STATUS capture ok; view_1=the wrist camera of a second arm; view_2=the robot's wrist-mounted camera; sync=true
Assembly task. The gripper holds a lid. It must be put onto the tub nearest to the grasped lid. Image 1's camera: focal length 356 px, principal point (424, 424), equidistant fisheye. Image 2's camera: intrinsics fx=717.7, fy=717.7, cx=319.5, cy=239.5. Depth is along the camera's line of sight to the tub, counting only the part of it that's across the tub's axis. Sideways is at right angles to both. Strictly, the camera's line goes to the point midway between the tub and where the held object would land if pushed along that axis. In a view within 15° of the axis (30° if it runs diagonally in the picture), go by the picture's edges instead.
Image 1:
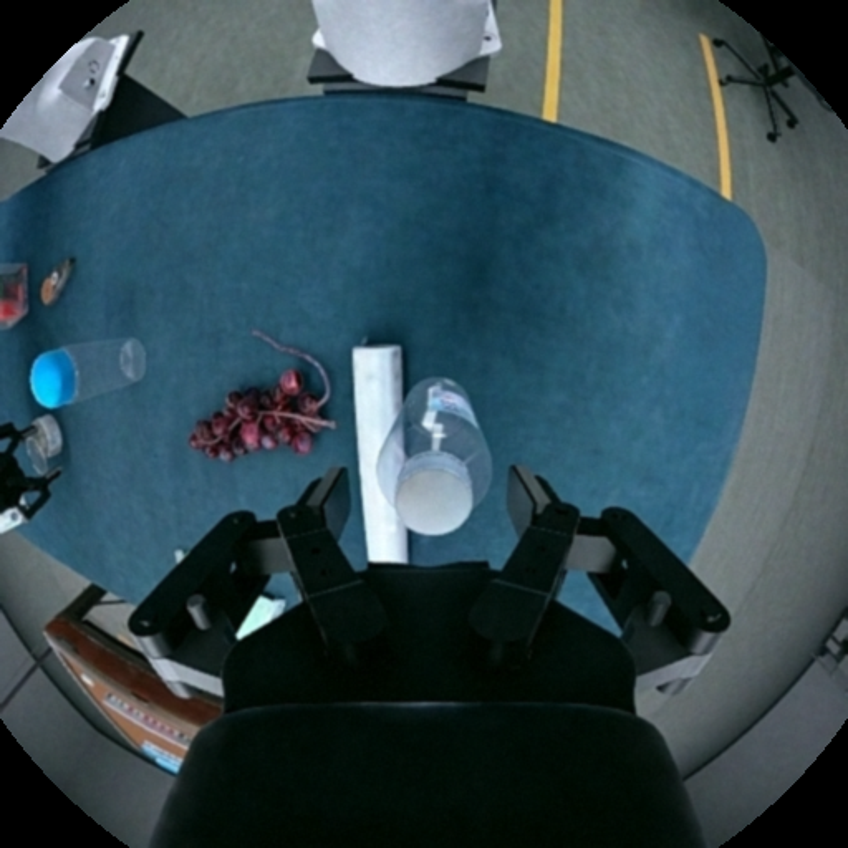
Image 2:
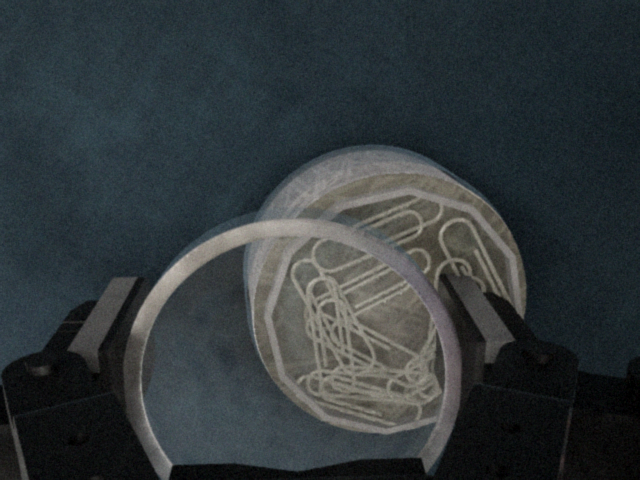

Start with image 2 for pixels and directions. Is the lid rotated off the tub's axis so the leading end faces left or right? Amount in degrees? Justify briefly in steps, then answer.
Leading end at (294, 360)
10 mm back along its center line: (294, 381)
If it were straight, that would be at (299, 384)
The difference has a component of 3.2 px left
At about 5.48 px/mm, that's 3.2 / 5.48 = 0.6 mm
Its back end leans asin(0.6 / 10) = 3° that way, so its leading end points right
=> right, 3 degrees
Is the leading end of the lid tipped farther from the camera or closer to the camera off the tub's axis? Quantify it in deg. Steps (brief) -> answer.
Leading end at (294, 360)
10 mm back along its center line: (294, 381)
If it were straight, that would be at (299, 384)
The difference has a component of 4.6 px closer to the camera
At about 4.89 px/mm, that's 4.6 / 4.89 = 0.9 mm
Its back end leans asin(0.9 / 10) = 5° that way, so its leading end points farther from the camera
=> farther, 5 degrees
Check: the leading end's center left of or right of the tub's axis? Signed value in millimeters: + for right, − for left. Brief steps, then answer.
Leading end at (294, 360), tub at (397, 317)
Gap along the axis ≈ 6.2 mm
Pushed straight on, it lands at (291, 346)
Its miss has a component of 109.6 px left
Scale that way ≈ 4.88 px/mm
Offset = 109.6 / 4.88 = 22.5 mm
=> -22.5
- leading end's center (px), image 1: (41, 453)
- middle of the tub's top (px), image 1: (38, 440)
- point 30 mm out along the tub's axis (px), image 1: (23, 446)
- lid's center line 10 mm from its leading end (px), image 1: (37, 456)
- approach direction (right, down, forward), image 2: [-0.13, -0.29, 0.95]
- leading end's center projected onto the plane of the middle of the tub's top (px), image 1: (44, 451)
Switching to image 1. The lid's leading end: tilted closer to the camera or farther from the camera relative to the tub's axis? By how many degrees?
closer, 2 degrees
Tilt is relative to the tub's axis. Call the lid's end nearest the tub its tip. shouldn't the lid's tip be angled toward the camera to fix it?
no
